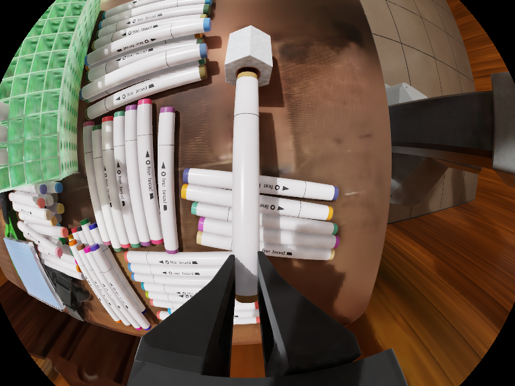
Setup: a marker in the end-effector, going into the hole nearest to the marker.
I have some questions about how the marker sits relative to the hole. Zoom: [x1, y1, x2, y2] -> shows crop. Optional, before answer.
[190, 50, 300, 160]
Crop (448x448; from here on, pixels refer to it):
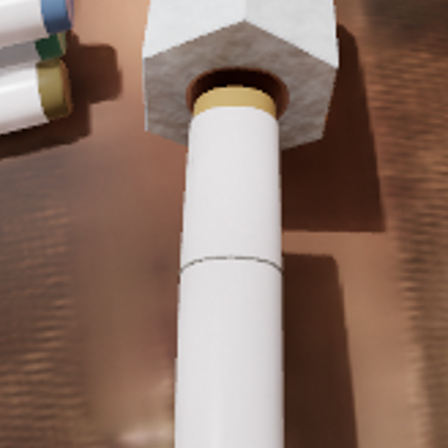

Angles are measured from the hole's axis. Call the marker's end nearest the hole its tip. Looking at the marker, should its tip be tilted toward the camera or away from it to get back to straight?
away

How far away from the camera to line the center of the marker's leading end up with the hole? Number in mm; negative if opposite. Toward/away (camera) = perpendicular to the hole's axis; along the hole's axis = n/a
3.5

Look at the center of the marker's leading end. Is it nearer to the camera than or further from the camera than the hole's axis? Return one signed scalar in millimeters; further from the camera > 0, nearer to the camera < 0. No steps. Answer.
-3.5
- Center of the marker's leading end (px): [234, 106]
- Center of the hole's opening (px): [237, 98]
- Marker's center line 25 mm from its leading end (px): [232, 219]
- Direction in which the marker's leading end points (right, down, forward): [0.00, -1.00, 0.10]
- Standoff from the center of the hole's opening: 5.9 mm
